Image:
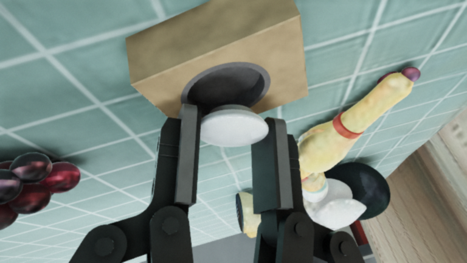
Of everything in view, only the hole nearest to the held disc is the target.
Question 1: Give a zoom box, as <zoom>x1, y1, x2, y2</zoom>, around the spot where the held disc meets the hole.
<zoom>160, 20, 290, 150</zoom>
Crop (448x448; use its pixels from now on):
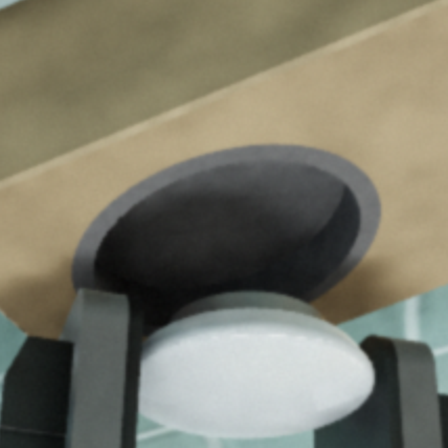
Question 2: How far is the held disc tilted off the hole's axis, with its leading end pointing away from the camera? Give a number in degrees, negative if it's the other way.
-0.1
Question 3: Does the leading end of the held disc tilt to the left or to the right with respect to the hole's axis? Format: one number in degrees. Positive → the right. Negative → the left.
13.2
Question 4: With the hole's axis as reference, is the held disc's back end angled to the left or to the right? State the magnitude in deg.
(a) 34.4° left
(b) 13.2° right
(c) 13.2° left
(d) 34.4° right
c
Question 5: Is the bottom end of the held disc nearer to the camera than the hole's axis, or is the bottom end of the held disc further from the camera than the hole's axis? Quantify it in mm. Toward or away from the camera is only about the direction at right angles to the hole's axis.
further, 5.8 mm
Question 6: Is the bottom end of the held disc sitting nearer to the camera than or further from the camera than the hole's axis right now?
further
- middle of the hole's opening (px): (229, 253)
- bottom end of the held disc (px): (246, 331)
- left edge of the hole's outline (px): (98, 292)
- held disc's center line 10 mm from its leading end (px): (248, 408)
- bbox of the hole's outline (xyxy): [94, 160, 360, 328]
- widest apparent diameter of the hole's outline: 275 px
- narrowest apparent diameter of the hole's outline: 154 px
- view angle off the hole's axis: 56.5°
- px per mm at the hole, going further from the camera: 4.7
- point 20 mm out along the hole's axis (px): (272, 401)
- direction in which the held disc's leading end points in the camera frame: [-0.02, -0.91, 0.42]
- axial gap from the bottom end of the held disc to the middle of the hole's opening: 7.5 mm
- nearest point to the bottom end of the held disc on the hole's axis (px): (244, 306)
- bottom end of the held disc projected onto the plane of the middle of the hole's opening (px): (232, 280)
